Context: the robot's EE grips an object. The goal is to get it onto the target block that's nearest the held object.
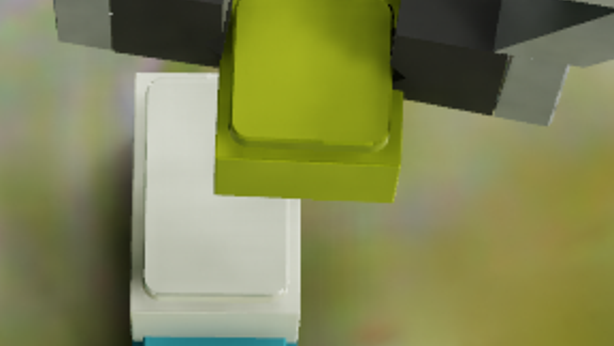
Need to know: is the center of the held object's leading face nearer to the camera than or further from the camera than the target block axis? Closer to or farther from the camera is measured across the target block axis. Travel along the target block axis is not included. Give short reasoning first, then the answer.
Lower end at [306, 115], target block at [216, 185]
Gap along the axis ≈ 16.4 mm
Pushed straight on, it lands at [301, 177]
Its miss has a component of 11.9 px further from the camera
Scale that way ≈ 10.16 px/mm
Offset = 11.9 / 10.16 = 1.2 mm
Answer: Further
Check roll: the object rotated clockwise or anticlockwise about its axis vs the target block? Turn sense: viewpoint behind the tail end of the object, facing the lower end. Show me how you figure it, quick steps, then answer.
Across its lower end, its midline runs from [217, 111] to [396, 119]
Matched to the target block, that would run from [217, 114] to [396, 116]
So it's rolled about 2° clockwise
Answer: Clockwise
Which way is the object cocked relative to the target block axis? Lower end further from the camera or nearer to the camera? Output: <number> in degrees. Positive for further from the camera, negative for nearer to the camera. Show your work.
If it were straight, the object would be seen about 21° from end-on
It's seen about 21° from end-on
Its tail end leans 21 - 21 = 0°
Answer: 0
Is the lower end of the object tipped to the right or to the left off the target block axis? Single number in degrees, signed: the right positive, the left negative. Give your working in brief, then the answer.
Lower end at [306, 115]
10 mm back along its center line: [311, 73]
If it were straight, that would be at [310, 74]
The difference has a component of 0.8 px to the right
At about 11.78 px/mm, that's 0.8 / 11.78 = 0.1 mm
Its tail end leans asin(0.1 / 10) = 1° that way, so its lower end points to the left
Answer: -1
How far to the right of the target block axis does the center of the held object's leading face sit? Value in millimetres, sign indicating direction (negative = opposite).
7.9
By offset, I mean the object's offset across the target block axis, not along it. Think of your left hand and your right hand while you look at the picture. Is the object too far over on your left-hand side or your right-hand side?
It's too far over on the right-hand side.
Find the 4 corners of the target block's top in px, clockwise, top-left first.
[144, 75], [290, 76], [289, 297], [140, 295]
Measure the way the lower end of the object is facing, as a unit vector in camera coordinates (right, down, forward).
[0.00, 0.31, 0.95]
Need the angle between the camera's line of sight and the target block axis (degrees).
19
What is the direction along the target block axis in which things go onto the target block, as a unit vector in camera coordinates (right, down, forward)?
[0.01, 0.30, 0.95]
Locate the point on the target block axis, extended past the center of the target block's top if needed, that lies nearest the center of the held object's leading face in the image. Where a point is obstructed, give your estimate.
[217, 123]
